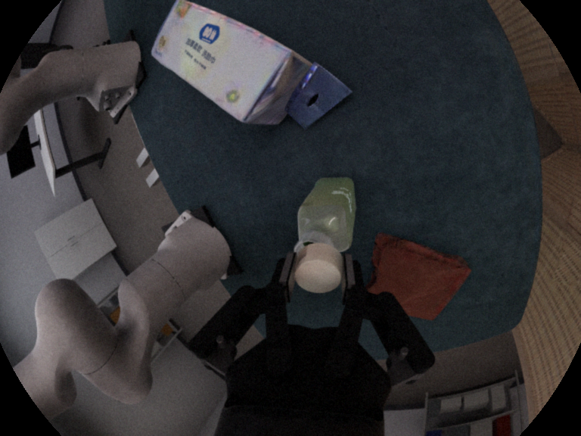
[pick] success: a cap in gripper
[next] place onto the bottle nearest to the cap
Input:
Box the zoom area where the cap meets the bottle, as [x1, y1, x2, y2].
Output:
[270, 210, 370, 310]
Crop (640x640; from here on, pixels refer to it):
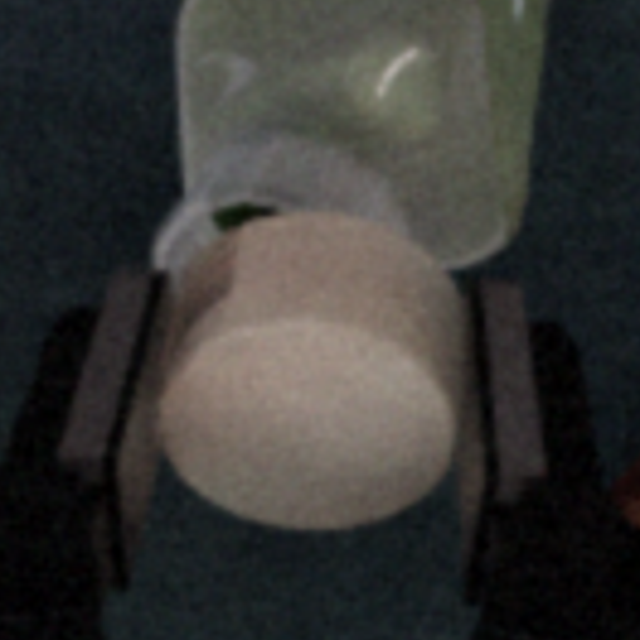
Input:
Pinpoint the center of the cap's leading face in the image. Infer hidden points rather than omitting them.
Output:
(317, 327)
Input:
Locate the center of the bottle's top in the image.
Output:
(267, 297)
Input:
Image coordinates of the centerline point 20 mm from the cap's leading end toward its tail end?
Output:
(305, 437)
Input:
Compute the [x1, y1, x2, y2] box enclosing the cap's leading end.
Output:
[172, 211, 465, 428]
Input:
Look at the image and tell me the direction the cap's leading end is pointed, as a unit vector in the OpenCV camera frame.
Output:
[0.17, -0.51, 0.84]
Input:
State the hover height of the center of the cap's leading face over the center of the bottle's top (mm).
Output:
4 mm
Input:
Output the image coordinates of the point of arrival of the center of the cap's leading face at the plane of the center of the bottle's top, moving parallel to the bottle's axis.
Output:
(325, 309)
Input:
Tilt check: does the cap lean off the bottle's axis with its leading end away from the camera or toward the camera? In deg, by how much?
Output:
0 degrees
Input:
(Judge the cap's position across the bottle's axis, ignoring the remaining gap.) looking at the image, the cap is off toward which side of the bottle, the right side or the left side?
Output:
the right side
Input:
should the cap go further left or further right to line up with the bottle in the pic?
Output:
further left
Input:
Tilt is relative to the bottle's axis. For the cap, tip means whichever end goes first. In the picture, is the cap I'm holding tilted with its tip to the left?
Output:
Yes
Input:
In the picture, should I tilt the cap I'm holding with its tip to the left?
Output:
No
